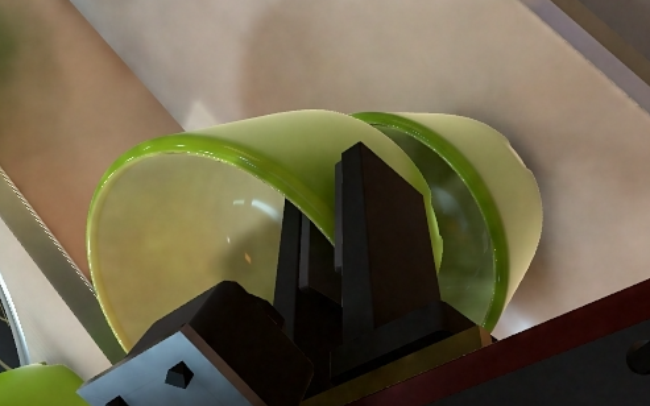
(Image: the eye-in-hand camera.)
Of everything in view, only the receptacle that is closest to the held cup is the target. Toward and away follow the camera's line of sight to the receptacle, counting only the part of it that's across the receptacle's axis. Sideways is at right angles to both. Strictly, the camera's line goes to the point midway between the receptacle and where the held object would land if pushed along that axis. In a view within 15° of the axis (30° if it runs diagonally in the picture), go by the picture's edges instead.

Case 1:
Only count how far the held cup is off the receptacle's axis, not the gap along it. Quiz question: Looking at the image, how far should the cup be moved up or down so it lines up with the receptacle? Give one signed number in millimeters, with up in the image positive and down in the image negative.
-17.6 mm

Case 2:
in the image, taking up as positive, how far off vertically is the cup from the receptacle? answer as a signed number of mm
+17.6 mm

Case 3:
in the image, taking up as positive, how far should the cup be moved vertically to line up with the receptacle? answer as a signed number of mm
-17.6 mm

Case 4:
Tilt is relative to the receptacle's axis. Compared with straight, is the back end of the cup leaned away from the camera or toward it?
Toward the camera

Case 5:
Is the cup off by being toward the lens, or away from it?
Away from the lens, 1.2 mm.

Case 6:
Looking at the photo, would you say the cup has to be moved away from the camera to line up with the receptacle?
No

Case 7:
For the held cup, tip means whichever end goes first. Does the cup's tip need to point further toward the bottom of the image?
Yes

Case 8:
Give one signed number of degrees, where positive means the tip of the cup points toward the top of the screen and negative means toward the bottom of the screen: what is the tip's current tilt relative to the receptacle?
10
